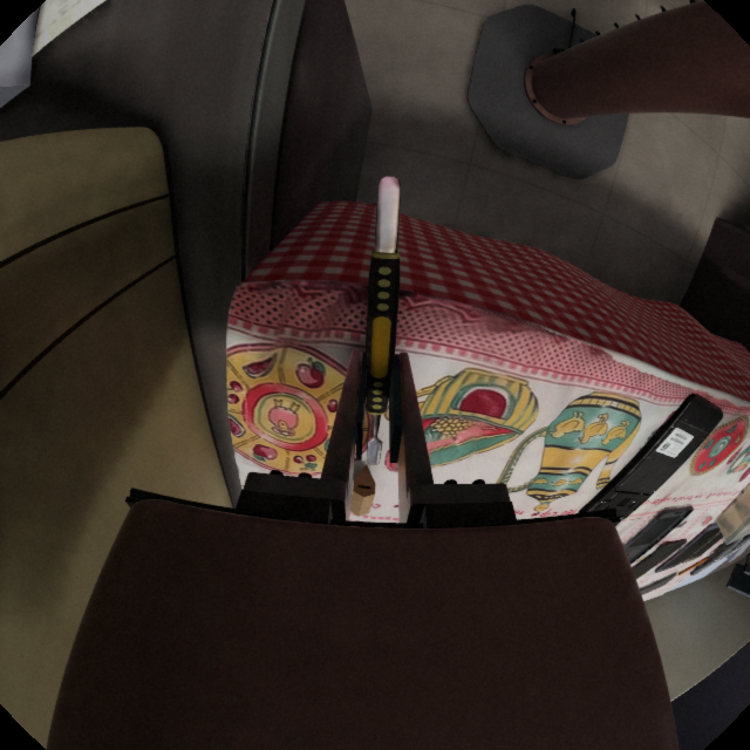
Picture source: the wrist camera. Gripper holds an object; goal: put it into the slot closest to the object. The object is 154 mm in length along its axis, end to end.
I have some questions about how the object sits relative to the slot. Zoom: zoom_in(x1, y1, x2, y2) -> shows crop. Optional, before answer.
zoom_in(310, 420, 430, 540)
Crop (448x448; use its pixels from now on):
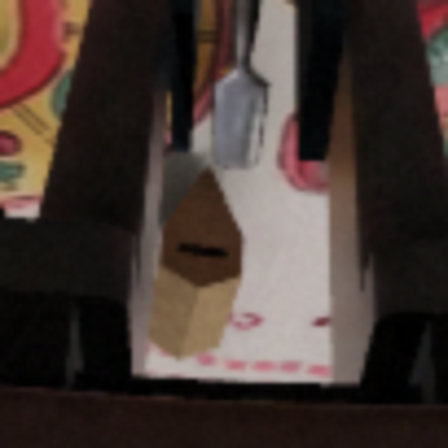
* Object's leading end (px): [235, 168]
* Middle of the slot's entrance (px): [202, 250]
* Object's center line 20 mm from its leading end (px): [240, 91]
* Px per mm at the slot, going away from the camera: 4.9
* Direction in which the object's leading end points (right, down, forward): [-0.04, 0.76, 0.64]
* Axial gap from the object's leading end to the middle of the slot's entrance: 12.6 mm
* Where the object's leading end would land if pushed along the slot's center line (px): [222, 214]
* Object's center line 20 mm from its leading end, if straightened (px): [259, 84]
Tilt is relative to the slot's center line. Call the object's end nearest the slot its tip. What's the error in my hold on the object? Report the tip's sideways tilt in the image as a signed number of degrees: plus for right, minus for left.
7°
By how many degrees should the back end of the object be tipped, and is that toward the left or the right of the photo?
7°, toward the right.
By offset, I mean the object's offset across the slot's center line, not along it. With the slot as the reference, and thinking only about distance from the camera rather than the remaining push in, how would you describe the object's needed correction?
Closer to the camera
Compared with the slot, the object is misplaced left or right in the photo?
Right
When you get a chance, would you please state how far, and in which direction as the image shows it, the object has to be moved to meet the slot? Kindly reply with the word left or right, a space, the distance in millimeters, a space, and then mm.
left 1.6 mm
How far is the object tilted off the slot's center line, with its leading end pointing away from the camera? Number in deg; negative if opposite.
6
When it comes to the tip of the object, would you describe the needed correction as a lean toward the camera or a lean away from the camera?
Toward
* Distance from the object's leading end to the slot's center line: 8.5 mm
